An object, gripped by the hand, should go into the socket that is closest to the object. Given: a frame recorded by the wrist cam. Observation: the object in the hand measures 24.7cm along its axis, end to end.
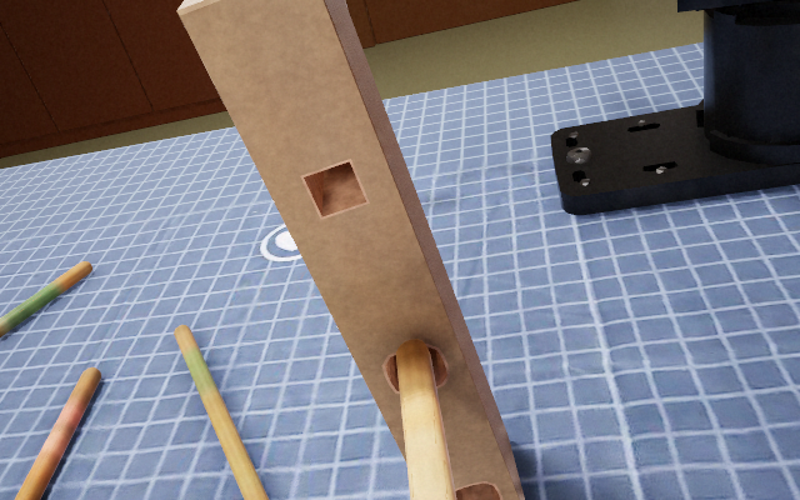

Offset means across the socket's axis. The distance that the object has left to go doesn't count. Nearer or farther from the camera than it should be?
nearer
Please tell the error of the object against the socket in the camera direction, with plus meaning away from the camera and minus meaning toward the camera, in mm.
-8.0 mm
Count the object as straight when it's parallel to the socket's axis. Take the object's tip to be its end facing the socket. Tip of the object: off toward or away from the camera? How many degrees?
Away, 9°
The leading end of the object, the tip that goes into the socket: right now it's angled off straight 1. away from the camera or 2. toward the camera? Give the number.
1
